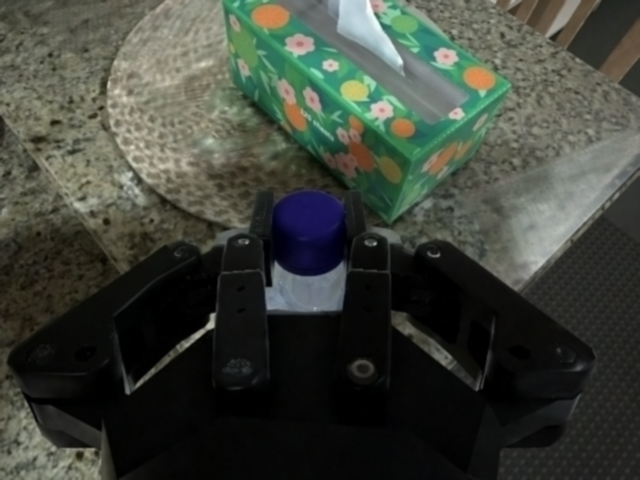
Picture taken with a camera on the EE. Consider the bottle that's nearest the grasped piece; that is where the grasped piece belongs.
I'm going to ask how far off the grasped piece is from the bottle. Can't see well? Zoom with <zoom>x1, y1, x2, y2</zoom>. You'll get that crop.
<zoom>250, 200, 370, 320</zoom>
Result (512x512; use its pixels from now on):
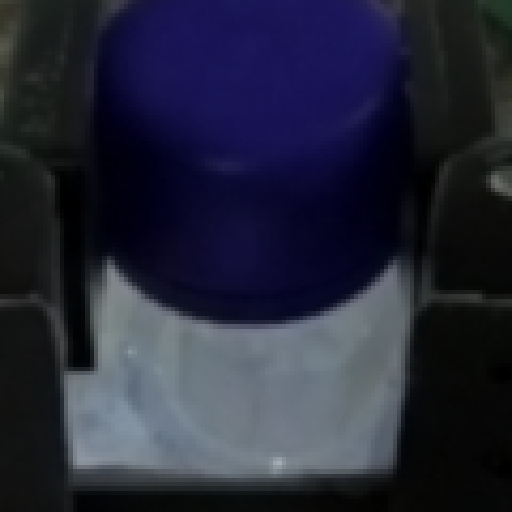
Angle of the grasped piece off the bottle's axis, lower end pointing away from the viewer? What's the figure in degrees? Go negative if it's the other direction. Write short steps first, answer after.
If it were straight, the grasped piece would be seen about 27° from end-on
It's seen about 44° from end-on
Its top leans 44 - 27 = 17° away from the viewer, so its lower end points toward the viewer
=> -17
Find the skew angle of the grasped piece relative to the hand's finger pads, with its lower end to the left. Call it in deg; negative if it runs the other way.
-1
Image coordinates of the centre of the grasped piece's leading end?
[253, 210]
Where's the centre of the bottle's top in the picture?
[286, 282]
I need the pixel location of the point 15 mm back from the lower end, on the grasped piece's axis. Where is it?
[250, 92]
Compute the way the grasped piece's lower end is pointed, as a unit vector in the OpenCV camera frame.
[0.01, 0.71, 0.70]
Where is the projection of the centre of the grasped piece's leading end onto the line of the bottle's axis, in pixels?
[293, 225]
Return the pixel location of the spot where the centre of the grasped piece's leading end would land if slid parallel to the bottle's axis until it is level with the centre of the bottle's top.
[249, 268]
